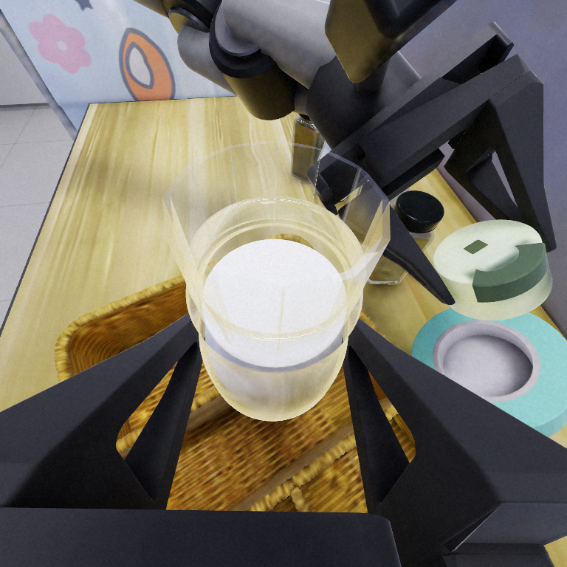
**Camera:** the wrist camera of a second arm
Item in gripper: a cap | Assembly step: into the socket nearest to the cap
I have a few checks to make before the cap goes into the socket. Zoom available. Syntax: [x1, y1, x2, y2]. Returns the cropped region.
[347, 220, 567, 440]
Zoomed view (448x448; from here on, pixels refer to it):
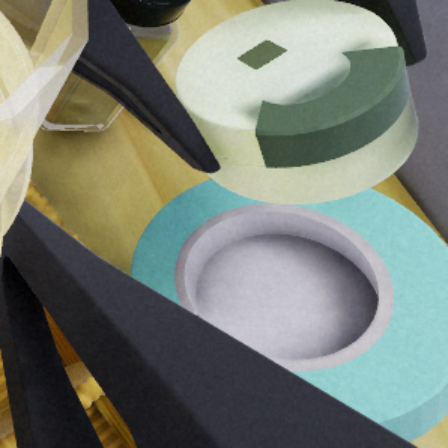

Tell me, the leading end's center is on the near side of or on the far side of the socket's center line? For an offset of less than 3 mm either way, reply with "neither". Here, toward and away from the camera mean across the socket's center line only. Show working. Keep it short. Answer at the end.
Leading end at [292, 130], socket at [271, 279]
Gap along the axis ≈ 55.6 mm
Pushed straight in, it lands at [315, 224]
Its miss has a component of 52.9 px to the far side
Scale that way ≈ 2.82 px/mm
Offset = 52.9 / 2.82 = 18.8 mm
Final answer: far side

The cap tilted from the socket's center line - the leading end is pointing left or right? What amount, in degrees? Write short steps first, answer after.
Leading end at [292, 130]
20 mm back along its center line: [279, 83]
If it were straight, that would be at [282, 86]
The difference has a component of 1.8 px left
At about 4.81 px/mm, that's 1.8 / 4.81 = 0.4 mm
Its rear end leans asin(0.4 / 20) = 1° that way, so its leading end points right
Final answer: right, 1 degree

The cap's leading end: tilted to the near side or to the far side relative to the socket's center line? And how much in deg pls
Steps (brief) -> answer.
Leading end at [292, 130]
20 mm back along its center line: [279, 83]
If it were straight, that would be at [282, 86]
The difference has a component of 3.5 px to the far side
At about 2.96 px/mm, that's 3.5 / 2.96 = 1.2 mm
Its rear end leans asin(1.2 / 20) = 3° that way, so its leading end points to the near side
Final answer: near side, 3 degrees

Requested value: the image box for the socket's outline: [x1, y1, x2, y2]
[184, 211, 378, 360]

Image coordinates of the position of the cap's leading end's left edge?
[194, 150]

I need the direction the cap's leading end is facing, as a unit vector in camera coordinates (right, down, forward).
[0.59, 0.62, 0.52]

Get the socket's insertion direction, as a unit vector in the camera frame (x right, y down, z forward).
[0.59, 0.58, 0.56]

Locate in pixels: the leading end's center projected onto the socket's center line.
[239, 197]

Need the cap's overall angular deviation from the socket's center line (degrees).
4 degrees
